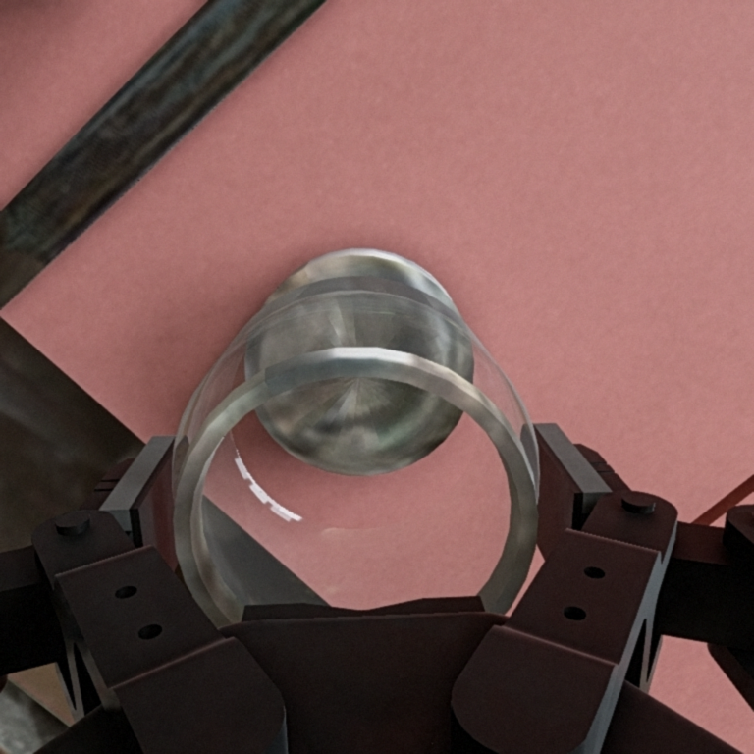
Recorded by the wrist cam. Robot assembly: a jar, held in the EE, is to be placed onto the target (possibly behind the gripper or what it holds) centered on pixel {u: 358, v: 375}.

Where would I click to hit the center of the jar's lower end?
[357, 415]

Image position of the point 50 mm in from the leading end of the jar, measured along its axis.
[357, 501]

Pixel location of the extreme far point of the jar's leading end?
[347, 534]

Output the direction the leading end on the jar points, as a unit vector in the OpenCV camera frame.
[-0.03, -0.28, 0.96]

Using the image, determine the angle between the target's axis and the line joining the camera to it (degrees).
17°

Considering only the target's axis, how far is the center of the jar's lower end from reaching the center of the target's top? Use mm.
21.0 mm

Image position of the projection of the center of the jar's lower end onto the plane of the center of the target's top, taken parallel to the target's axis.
[358, 391]

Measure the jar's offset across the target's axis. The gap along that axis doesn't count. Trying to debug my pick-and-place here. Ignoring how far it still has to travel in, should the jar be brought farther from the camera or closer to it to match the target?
Closer

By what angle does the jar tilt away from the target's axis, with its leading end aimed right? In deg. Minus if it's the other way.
-1

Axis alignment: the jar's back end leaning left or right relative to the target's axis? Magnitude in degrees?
Right, 1°

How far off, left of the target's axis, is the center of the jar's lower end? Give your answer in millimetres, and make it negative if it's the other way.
-0.6

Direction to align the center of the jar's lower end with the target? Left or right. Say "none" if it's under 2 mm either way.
none
